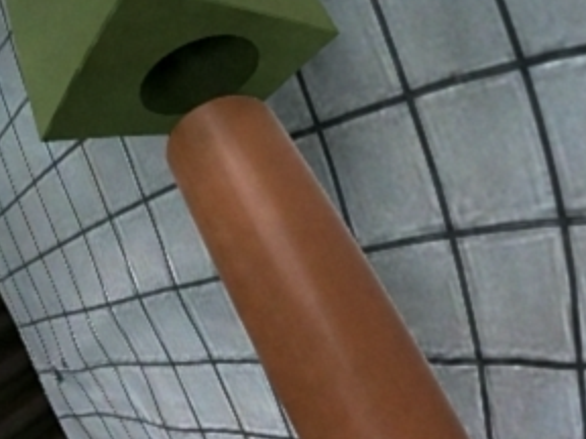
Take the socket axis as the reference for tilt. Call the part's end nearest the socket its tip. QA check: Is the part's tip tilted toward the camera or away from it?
The tip is tilted 15.9° away from the camera.
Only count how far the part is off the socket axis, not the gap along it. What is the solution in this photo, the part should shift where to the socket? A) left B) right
B
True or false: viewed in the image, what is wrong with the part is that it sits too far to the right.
False
